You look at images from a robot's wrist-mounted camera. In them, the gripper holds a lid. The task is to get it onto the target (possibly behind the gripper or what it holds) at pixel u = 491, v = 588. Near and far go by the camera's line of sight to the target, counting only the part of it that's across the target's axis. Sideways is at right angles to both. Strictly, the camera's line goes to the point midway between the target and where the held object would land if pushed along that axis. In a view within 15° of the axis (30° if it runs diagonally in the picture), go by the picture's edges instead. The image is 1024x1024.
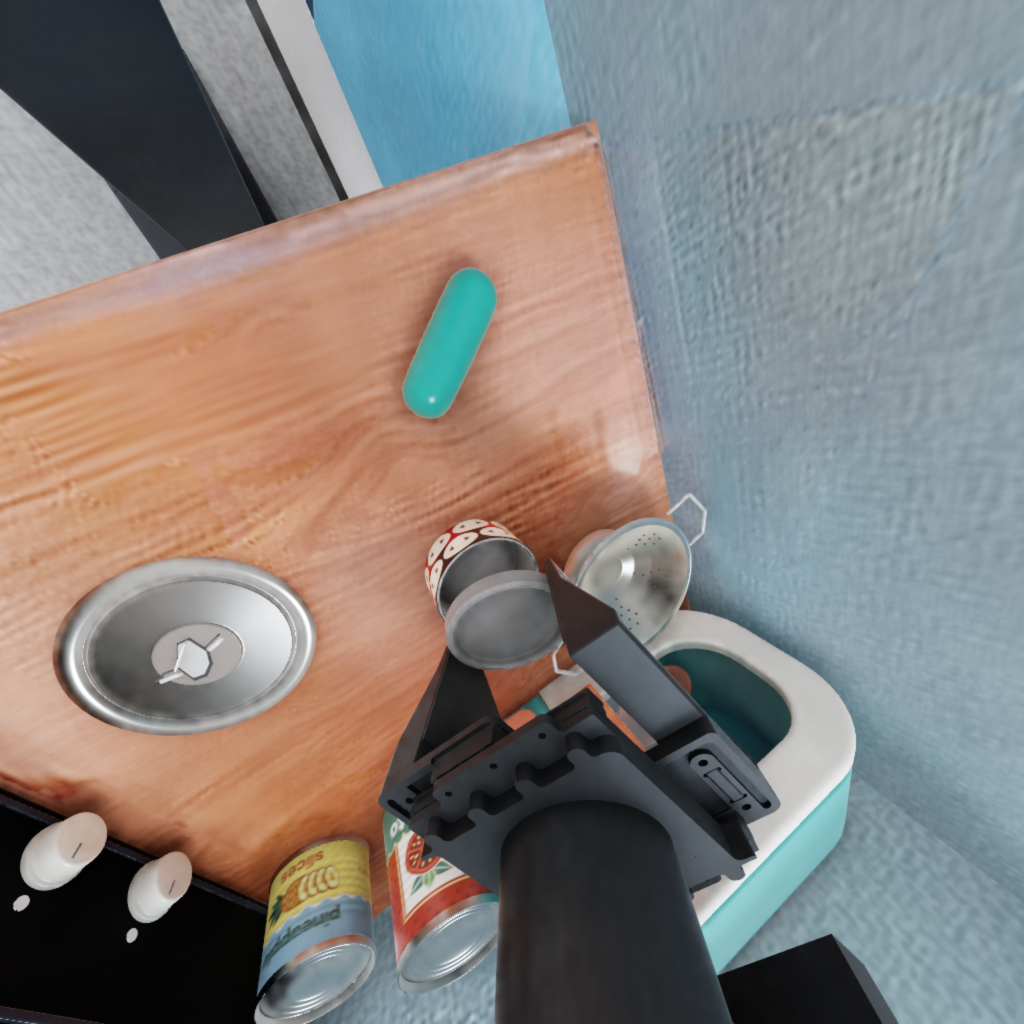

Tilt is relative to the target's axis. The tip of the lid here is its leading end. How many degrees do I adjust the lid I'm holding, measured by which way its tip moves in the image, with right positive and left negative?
-17°
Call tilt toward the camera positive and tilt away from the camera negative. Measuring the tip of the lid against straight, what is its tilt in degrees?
+7°
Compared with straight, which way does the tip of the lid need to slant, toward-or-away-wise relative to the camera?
Away from the camera
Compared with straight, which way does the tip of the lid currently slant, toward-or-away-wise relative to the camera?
Toward the camera
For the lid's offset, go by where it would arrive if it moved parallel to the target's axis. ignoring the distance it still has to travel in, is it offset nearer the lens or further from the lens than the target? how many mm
further from the lens, 7.3 mm
